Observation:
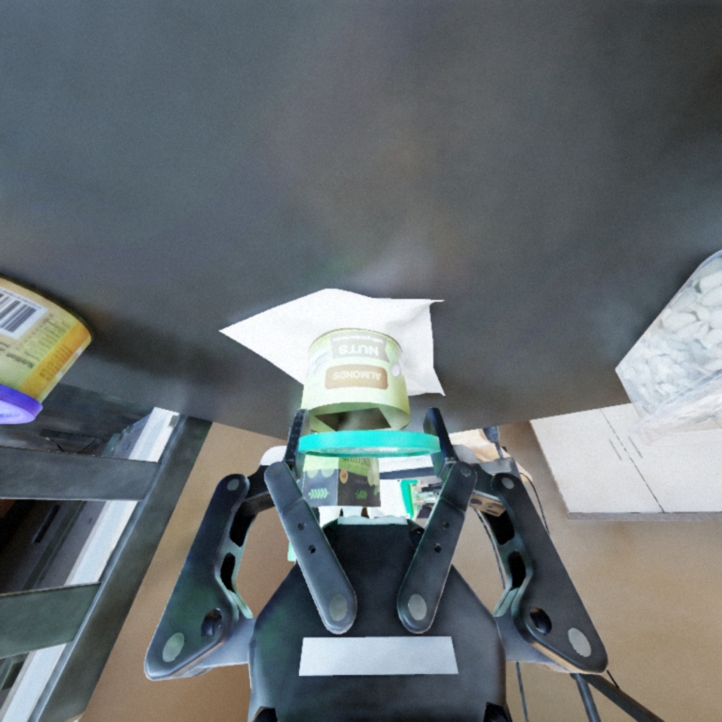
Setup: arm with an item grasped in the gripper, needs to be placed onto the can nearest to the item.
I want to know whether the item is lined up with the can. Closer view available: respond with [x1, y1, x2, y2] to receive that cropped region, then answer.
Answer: [240, 240, 550, 550]
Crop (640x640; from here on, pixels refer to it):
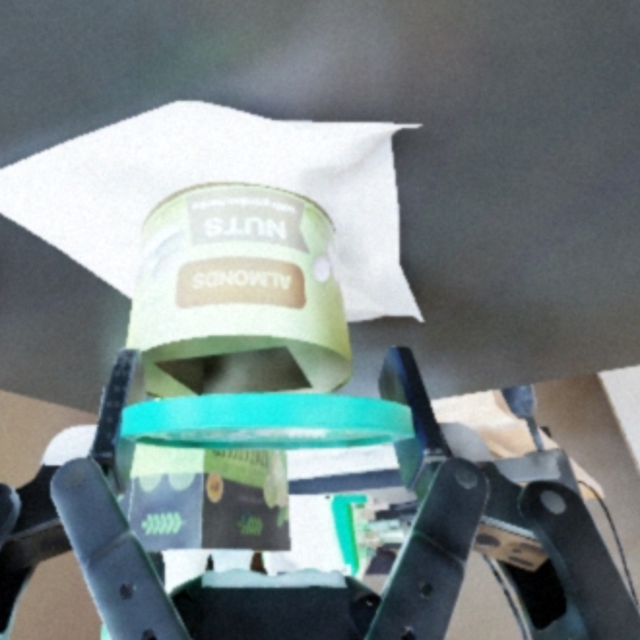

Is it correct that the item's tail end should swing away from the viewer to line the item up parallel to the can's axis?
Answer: No

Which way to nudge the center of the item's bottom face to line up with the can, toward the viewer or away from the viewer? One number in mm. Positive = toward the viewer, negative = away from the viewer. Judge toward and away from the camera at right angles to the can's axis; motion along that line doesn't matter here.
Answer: -20

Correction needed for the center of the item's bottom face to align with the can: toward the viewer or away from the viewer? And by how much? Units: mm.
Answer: Away, 20 mm

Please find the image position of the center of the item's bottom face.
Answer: (264, 416)

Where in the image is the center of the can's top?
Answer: (238, 376)

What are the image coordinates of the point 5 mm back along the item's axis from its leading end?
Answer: (265, 433)

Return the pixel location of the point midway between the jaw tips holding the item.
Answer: (263, 340)

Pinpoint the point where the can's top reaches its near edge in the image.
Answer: (235, 330)

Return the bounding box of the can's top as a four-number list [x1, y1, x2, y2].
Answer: [124, 331, 352, 406]

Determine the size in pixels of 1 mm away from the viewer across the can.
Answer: 0.9

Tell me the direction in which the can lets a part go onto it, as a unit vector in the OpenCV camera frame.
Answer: [-0.01, -0.84, 0.55]

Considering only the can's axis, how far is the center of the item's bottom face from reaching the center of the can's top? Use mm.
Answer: 19 mm

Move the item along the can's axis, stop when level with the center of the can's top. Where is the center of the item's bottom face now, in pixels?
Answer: (263, 356)

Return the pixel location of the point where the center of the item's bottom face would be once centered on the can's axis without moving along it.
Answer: (238, 431)
